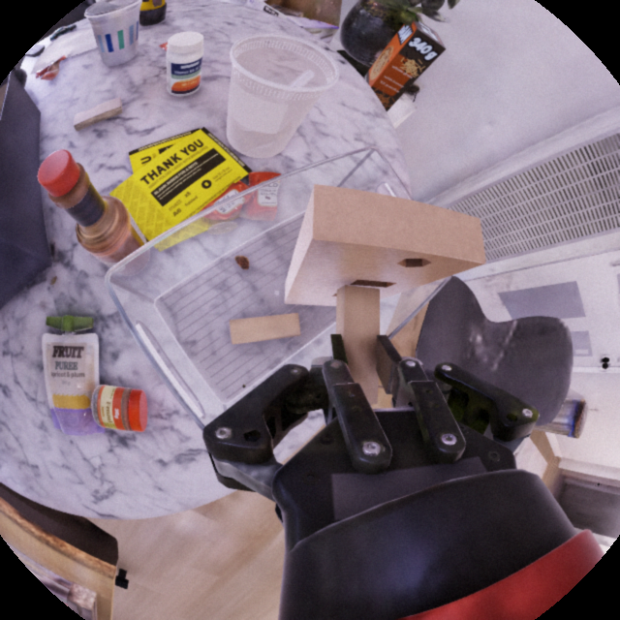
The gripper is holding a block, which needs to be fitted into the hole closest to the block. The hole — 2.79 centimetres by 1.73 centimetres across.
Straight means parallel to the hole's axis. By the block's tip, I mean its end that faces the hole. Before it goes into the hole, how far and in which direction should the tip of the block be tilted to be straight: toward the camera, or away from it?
2° toward the camera

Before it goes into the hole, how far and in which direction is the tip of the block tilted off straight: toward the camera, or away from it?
2° away from the camera

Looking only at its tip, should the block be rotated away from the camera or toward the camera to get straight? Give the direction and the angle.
Toward the camera, 2°

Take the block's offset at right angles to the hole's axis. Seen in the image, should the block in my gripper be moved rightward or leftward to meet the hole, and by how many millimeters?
Rightward, 10.2 mm

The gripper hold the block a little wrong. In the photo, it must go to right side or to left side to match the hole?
Right side
